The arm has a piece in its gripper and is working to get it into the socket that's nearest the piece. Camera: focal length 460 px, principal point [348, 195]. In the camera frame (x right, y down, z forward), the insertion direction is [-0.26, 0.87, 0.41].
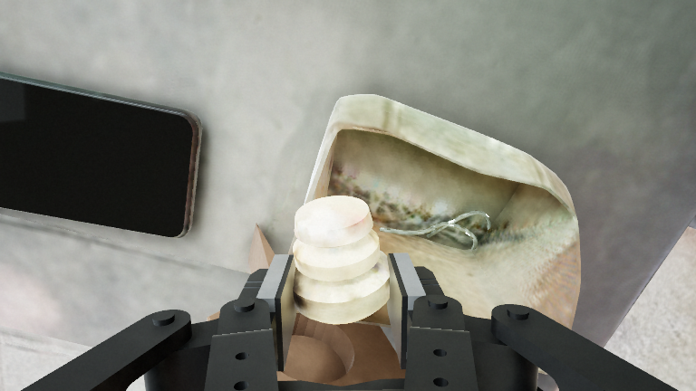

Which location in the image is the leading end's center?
[342, 297]
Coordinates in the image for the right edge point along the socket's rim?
[354, 360]
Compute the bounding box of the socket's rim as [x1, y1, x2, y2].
[263, 313, 354, 383]
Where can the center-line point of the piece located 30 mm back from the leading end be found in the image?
[333, 224]
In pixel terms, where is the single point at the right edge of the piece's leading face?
[385, 299]
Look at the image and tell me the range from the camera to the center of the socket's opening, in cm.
21.2 cm
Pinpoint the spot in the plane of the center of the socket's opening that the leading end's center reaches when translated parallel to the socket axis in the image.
[313, 386]
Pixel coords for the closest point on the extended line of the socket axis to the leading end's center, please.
[335, 262]
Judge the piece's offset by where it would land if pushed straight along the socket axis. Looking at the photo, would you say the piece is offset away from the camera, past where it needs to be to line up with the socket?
No
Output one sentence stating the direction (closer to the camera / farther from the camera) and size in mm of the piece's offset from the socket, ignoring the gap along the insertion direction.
The piece is 21 mm closer to the camera.
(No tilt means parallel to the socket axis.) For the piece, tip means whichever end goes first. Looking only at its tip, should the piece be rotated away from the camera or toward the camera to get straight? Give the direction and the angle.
Toward the camera, 4°
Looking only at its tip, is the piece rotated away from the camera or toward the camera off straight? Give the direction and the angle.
Away from the camera, 4°
